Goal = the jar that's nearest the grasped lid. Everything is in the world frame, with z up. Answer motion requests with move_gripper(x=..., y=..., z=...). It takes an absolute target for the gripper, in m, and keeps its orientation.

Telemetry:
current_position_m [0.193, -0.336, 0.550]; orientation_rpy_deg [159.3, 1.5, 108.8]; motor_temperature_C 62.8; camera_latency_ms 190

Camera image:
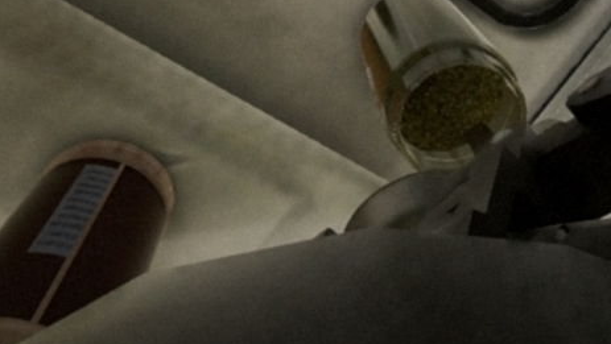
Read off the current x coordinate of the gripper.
0.193 m
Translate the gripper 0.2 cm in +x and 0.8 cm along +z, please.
move_gripper(x=0.195, y=-0.336, z=0.558)
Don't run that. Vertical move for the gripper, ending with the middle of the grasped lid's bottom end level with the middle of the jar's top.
move_gripper(x=0.193, y=-0.336, z=0.515)
